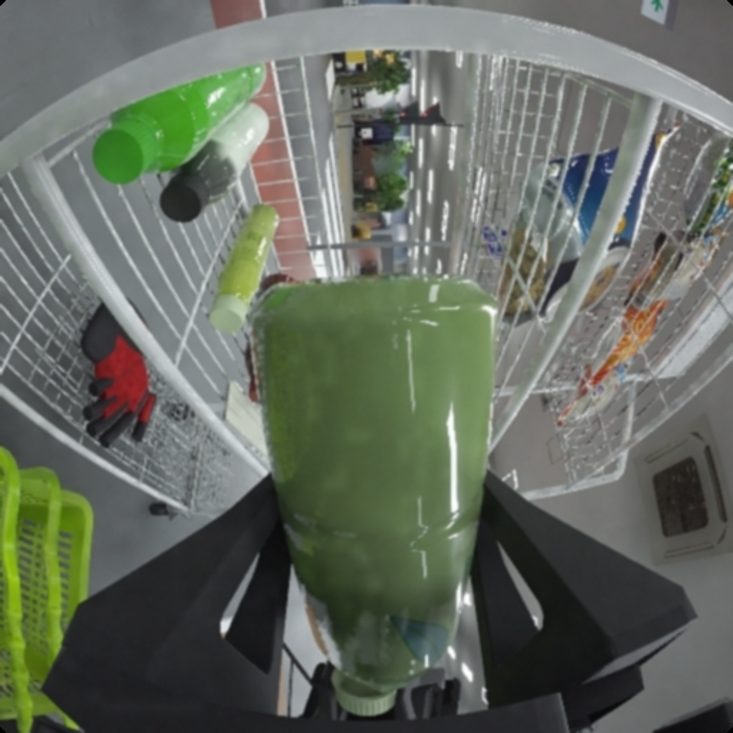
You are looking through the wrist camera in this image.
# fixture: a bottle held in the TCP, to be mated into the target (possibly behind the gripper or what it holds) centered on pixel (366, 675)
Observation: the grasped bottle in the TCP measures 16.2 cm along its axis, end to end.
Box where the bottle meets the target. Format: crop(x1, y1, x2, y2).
crop(280, 480, 530, 730)
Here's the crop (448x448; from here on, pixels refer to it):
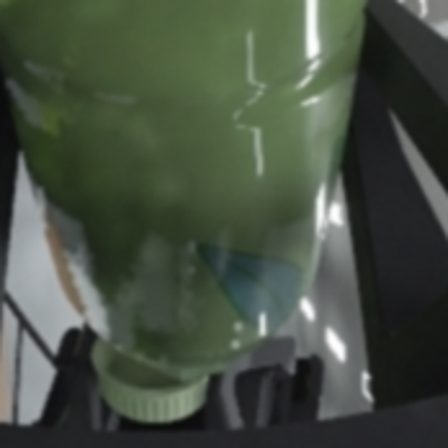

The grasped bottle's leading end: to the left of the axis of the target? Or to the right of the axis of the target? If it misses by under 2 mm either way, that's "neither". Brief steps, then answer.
Leading end at x=189, y=337, target at x=154, y=351
Gap along the axis ≈ 6.0 mm
Pushed straight in, it lands at x=189, y=350
Its miss has a component of 35.6 px to the right
Scale that way ≈ 3.91 px/mm
Offset = 35.6 / 3.91 = 9.1 mm
Final answer: right

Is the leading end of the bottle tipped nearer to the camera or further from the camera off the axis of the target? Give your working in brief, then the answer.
If it were straight, the bottle would be seen about 40° from end-on
It's seen about 25° from end-on
Its tail end leans 40 - 25 = 15° nearer to the camera, so its leading end points further from the camera
Final answer: further
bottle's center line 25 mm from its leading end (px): x=188, y=295
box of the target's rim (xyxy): [99, 315, 209, 389]
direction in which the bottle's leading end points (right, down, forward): [0.05, 0.96, 0.28]
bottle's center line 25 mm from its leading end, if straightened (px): x=186, y=275
